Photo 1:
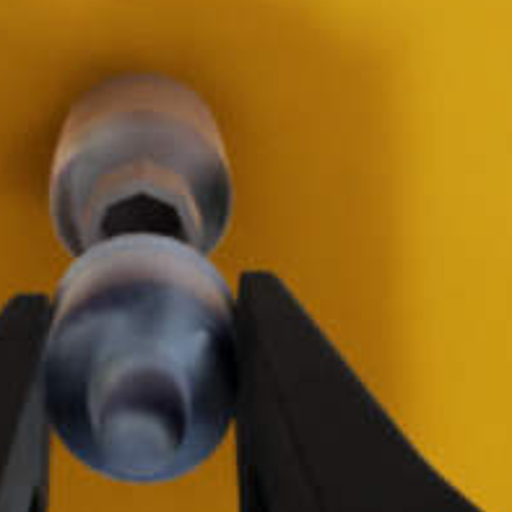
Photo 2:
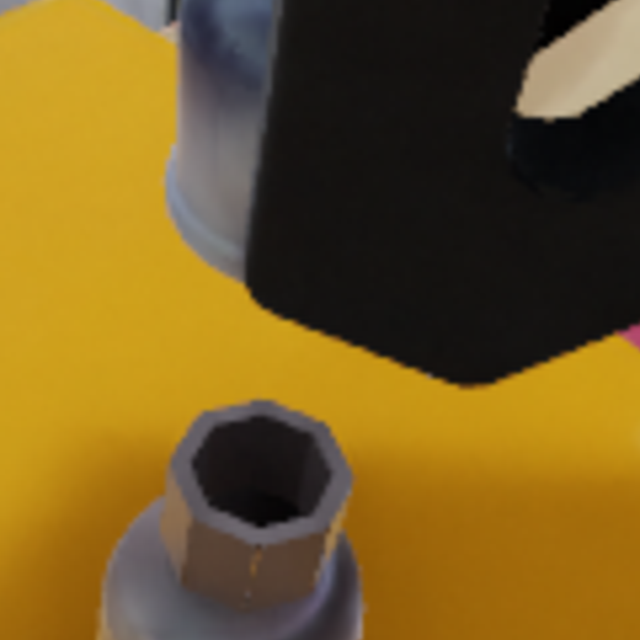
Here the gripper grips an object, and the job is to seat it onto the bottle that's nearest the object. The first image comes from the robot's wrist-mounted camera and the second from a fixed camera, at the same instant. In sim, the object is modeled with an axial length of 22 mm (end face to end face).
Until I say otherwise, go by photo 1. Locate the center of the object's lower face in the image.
(144,329)

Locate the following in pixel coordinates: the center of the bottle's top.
(141,238)

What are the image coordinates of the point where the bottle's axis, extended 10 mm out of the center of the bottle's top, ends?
(140,271)

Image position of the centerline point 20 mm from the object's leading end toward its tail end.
(141,426)

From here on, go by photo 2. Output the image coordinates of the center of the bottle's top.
(261,468)

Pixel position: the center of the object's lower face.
(315,198)

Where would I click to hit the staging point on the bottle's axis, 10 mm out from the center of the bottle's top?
(280,369)

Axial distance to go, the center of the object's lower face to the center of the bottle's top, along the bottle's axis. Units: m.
0.0237 m

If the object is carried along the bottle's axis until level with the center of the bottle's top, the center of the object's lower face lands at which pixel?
(266,464)

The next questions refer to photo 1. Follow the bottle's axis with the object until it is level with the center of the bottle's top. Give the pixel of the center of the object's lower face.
(145,242)

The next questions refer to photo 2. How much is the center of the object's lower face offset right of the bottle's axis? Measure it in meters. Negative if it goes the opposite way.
0.0003

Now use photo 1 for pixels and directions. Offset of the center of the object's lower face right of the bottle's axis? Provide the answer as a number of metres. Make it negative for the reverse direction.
0.0004
